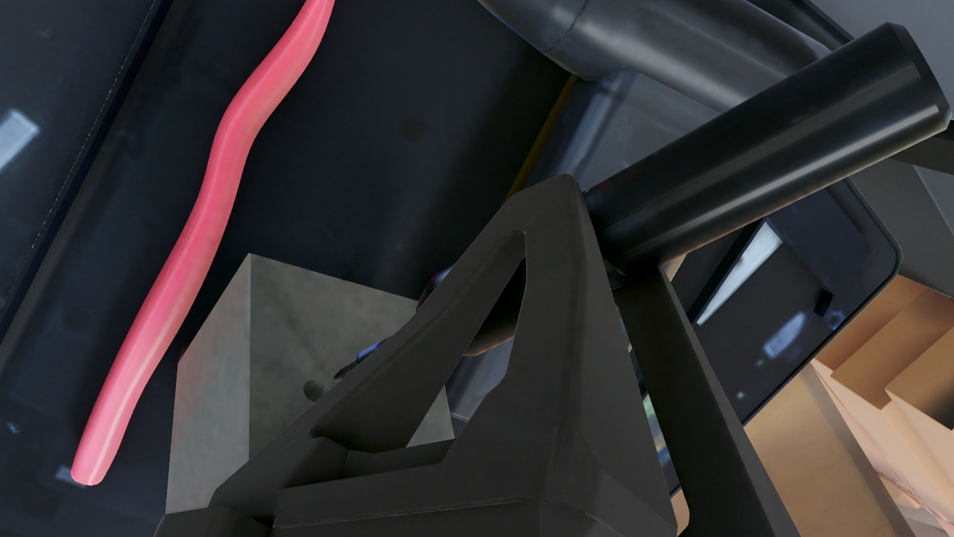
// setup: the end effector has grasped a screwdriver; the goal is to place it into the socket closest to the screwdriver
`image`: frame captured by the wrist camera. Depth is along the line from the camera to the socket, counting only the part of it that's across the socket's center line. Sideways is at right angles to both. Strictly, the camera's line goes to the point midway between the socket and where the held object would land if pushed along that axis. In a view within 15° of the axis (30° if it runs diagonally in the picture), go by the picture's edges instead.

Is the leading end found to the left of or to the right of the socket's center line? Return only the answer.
right
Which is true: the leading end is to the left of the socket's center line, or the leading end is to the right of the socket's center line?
right
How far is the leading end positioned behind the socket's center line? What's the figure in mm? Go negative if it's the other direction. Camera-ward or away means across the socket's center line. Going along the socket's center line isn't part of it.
+5.4
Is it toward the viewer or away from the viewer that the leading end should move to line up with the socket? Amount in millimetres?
toward, 5.4 mm
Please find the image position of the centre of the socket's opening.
(315, 391)
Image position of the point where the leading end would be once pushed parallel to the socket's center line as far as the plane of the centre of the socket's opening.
(331, 381)
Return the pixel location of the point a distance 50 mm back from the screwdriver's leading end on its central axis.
(503, 290)
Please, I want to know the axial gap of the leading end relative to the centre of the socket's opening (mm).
1.5 mm
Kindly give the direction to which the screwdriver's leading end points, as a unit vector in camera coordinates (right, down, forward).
[-0.76, 0.42, 0.49]
